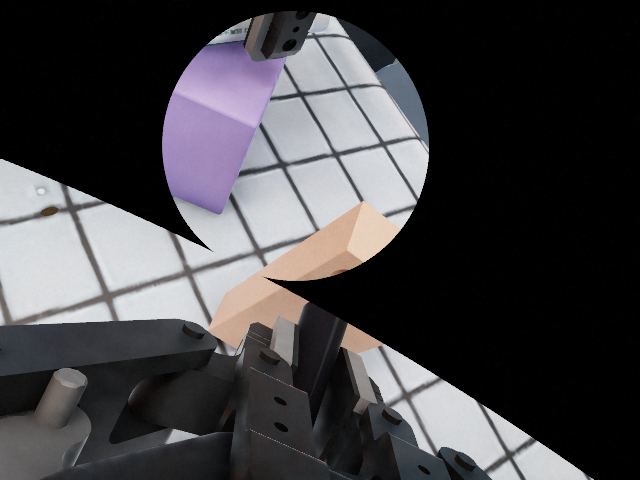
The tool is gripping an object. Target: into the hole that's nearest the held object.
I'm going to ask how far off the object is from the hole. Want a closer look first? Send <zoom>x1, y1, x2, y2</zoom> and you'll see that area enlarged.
<zoom>270, 230, 440, 400</zoom>
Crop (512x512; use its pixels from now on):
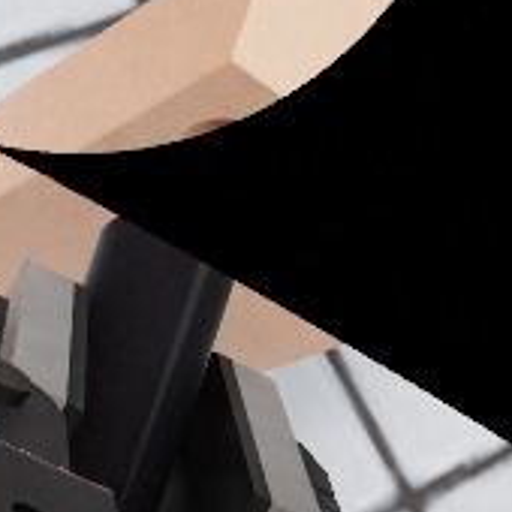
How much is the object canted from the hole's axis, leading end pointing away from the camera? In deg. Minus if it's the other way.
5.6
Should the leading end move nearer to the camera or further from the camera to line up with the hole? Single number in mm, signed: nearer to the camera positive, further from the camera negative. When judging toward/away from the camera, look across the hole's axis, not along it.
3.1
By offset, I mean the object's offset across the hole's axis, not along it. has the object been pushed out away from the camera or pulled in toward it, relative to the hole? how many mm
pushed out away from the camera, 3.1 mm
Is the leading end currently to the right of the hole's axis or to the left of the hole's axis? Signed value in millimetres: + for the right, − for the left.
-5.3
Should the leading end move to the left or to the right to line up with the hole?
Right
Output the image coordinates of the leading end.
(166, 257)
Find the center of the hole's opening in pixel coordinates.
(249, 165)
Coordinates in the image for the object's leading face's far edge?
(154, 295)
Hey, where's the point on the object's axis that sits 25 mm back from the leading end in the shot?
(96, 463)
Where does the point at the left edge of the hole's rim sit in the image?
(177, 141)
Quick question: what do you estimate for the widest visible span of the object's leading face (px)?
143 px
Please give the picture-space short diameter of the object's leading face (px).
83 px
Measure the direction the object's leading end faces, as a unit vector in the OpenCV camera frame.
[0.27, -0.69, 0.67]
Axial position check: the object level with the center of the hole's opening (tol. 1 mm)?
No
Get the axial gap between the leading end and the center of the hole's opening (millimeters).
12.0 mm
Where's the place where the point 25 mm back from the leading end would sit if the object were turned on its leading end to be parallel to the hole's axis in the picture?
(92, 473)
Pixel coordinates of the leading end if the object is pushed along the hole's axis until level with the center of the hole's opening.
(198, 165)
